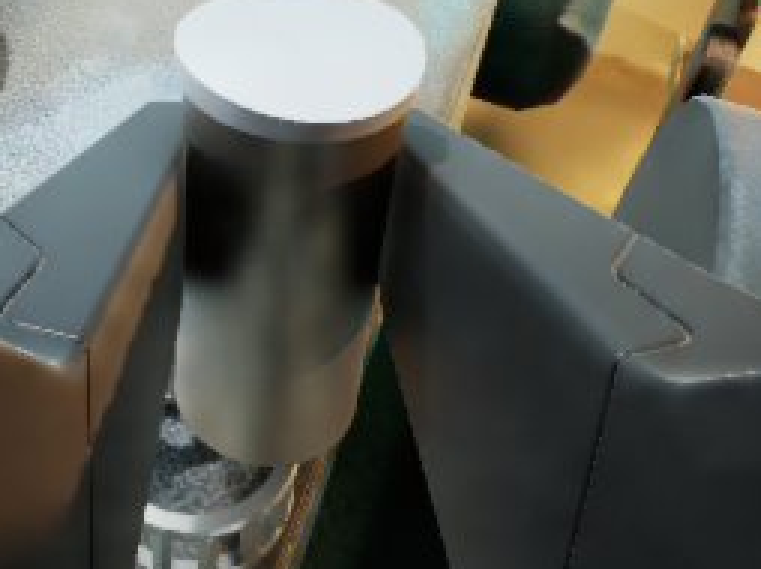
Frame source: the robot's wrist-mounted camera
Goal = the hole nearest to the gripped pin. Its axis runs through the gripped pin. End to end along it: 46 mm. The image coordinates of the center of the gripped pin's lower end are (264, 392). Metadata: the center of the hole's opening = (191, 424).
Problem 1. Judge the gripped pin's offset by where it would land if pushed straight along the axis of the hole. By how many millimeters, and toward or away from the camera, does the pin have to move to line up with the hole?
3 mm toward the camera.
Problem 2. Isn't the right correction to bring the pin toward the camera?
Yes
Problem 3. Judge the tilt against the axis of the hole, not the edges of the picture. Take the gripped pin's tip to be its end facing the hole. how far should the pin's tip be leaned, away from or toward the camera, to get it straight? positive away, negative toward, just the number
+9°
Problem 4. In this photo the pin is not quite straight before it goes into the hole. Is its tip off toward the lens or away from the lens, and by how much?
Toward the lens, 9°
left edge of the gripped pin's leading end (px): (175, 383)
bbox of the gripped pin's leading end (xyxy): [175, 325, 355, 470]
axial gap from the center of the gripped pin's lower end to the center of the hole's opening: 3 mm
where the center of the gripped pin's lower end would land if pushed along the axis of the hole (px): (262, 407)
